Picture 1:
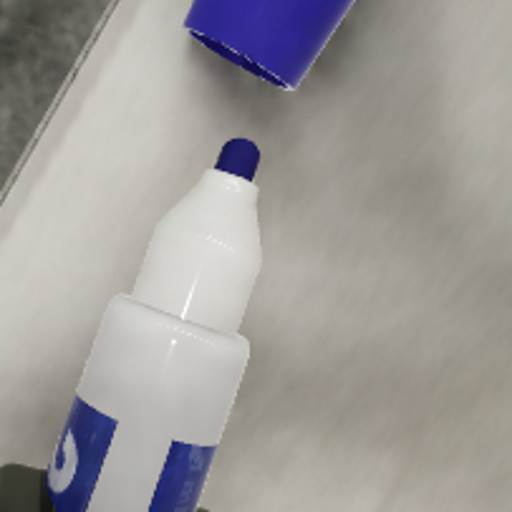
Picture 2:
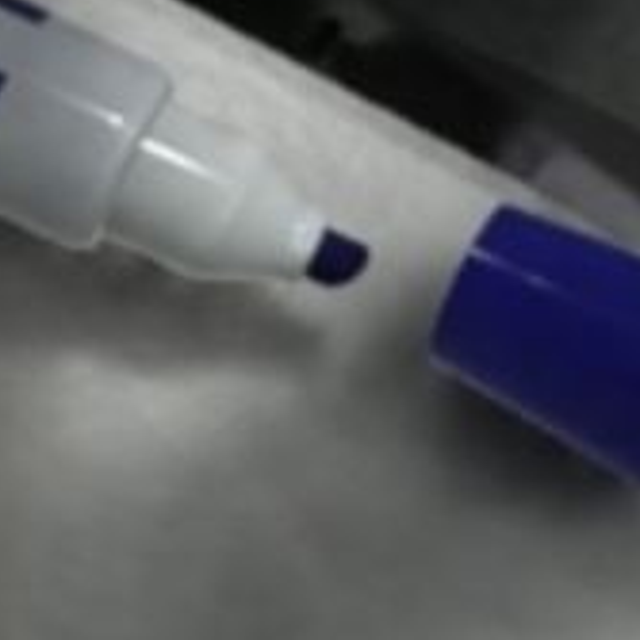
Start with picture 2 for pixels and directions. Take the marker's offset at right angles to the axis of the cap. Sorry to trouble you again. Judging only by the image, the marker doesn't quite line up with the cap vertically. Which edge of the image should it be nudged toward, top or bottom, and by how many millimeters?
Top, 2.9 mm

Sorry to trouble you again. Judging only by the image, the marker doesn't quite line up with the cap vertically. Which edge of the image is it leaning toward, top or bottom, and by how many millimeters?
Bottom, 2.9 mm

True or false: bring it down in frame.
False

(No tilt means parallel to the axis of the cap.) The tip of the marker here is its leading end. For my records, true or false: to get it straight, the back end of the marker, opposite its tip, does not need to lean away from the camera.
False

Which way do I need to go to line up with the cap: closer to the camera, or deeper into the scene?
Deeper into the scene.
